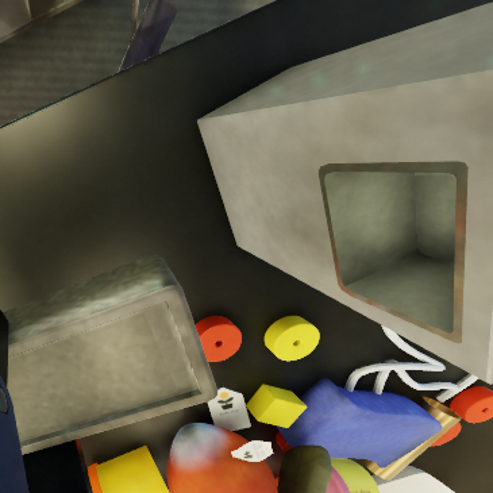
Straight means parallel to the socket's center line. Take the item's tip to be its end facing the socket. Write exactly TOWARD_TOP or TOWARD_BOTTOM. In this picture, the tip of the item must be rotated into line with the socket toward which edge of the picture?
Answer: TOWARD_TOP

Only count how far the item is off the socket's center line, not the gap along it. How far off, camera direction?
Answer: 2.2 mm too close to the camera.

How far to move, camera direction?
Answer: 2.2 mm away from the camera.

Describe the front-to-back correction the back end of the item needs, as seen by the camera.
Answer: Leaning toward the camera

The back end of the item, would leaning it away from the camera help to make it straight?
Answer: No

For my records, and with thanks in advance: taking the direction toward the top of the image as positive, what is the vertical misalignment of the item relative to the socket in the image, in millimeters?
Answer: +4.5 mm

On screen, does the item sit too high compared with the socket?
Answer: Yes
